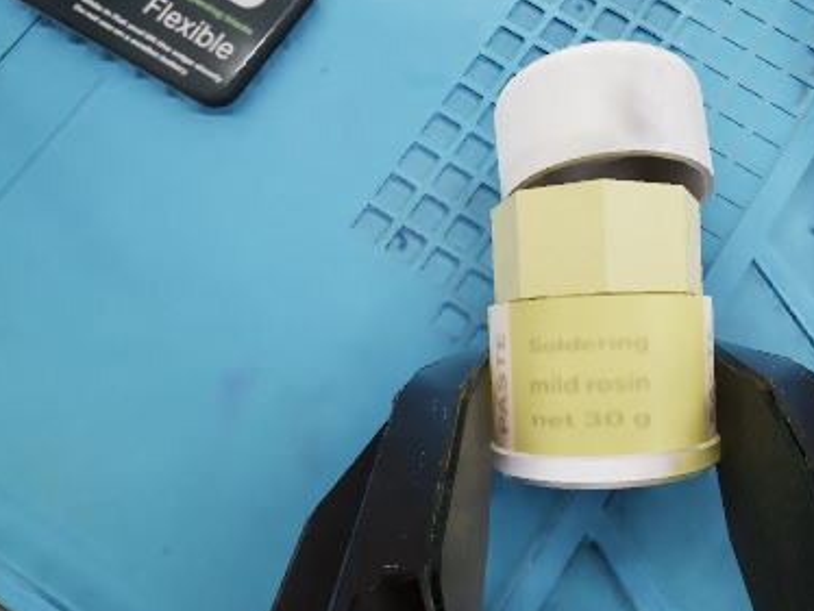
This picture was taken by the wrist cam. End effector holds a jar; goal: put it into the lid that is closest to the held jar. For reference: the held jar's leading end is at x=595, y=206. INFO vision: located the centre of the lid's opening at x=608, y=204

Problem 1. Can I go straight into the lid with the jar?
No. Swing the jar's tail end 5° to the right and 11° toward the viewer, pivoting on its leading end. Shift the jar 2 mm to the right and 10 mm away from the viewer. Then guide it straight in.
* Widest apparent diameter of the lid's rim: 197 px
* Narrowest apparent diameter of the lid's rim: 81 px
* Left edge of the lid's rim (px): x=512, y=217
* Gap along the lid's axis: 4 mm
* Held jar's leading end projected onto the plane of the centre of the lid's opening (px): x=592, y=178
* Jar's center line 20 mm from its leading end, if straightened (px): x=611, y=338
